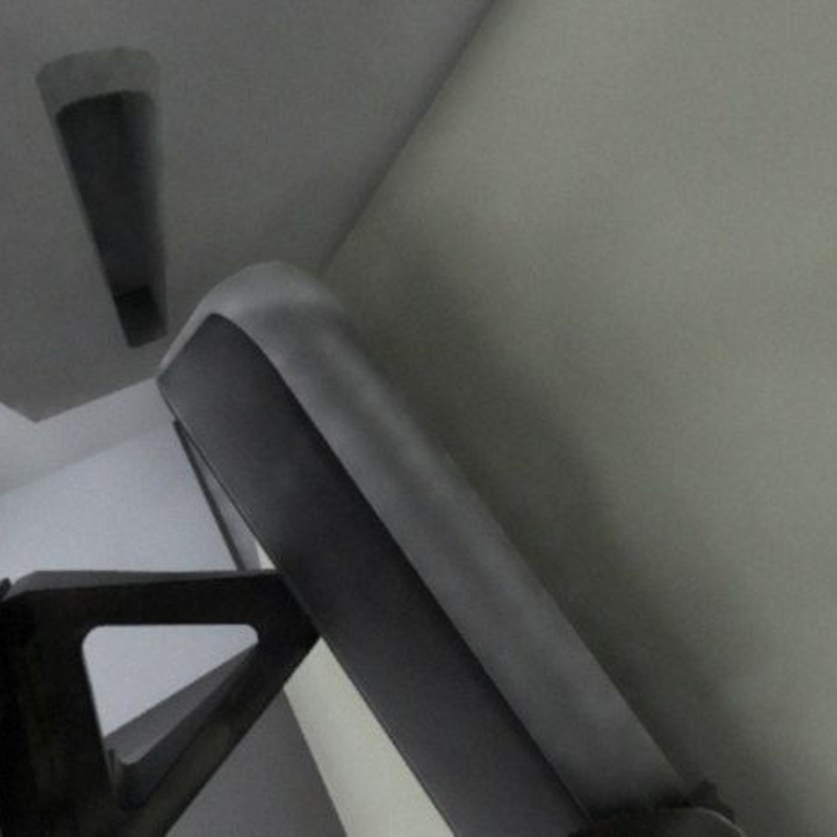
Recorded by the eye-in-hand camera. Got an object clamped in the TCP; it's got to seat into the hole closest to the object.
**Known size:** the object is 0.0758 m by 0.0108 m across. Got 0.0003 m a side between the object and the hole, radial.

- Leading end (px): (188, 331)
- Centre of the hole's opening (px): (136, 272)
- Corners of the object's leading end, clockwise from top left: (202, 284), (270, 245), (182, 351), (149, 373)
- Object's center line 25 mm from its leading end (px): (265, 443)
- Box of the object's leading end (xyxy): [149, 245, 270, 373]
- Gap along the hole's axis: 15 mm
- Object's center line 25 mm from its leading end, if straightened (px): (245, 459)
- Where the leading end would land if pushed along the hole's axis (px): (160, 267)
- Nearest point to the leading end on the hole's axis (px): (164, 338)

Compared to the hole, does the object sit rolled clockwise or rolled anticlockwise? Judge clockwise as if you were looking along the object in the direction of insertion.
Clockwise

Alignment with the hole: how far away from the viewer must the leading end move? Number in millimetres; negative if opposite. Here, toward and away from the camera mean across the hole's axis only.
-2

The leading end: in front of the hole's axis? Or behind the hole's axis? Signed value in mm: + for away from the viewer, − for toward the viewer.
2

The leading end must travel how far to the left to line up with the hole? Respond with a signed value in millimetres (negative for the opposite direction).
5

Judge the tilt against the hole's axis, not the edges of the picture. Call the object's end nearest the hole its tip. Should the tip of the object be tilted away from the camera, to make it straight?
Yes

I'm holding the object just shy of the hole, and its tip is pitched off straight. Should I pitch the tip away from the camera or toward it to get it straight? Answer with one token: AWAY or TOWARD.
AWAY

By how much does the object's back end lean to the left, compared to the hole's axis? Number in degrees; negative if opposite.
-11

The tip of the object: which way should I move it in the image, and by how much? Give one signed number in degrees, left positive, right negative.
-11°
